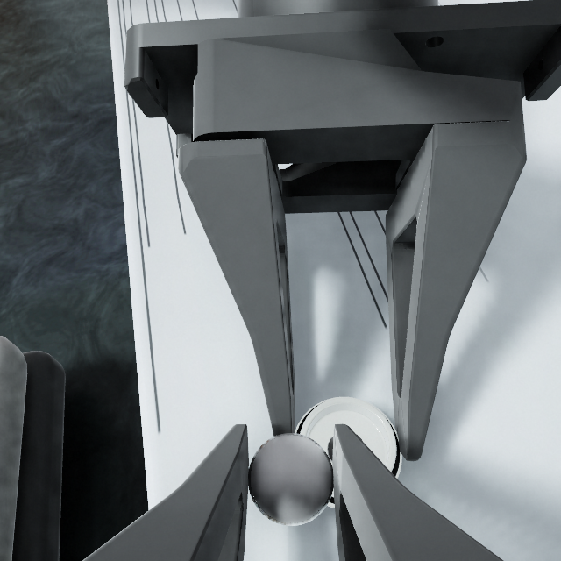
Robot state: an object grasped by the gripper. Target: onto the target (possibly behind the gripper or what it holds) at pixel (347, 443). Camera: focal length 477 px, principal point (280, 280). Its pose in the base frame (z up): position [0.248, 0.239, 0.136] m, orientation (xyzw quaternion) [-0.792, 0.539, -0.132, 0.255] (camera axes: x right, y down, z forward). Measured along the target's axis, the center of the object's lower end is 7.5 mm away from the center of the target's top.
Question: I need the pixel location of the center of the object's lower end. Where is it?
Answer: (290, 478)

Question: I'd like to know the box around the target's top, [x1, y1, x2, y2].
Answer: [298, 396, 396, 496]

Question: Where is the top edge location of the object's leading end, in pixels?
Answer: (290, 434)

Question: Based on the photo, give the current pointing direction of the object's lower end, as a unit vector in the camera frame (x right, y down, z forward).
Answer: [0.02, 0.46, 0.89]

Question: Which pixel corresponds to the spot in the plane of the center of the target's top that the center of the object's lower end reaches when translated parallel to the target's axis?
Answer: (292, 484)

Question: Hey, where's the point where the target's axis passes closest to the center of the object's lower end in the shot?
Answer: (348, 435)

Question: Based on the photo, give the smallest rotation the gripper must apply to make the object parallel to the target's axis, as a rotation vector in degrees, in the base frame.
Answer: [-5, 4, 0]

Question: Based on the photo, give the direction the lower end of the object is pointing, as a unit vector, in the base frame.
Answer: [0.07, 0.08, -0.99]

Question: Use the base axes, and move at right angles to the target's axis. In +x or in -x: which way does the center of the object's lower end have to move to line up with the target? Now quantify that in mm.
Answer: +x, 15 mm

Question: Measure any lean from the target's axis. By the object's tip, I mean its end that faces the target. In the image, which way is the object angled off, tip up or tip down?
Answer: Tip up

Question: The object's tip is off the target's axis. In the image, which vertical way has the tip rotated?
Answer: Up

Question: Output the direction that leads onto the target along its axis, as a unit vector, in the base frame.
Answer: [0.00, 0.00, -1.00]

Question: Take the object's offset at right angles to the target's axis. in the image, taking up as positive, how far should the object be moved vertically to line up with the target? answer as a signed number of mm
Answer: +10 mm

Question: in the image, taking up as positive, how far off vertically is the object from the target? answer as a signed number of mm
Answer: -10 mm

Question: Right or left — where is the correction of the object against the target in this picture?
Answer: Right

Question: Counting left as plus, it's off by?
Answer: 14 mm
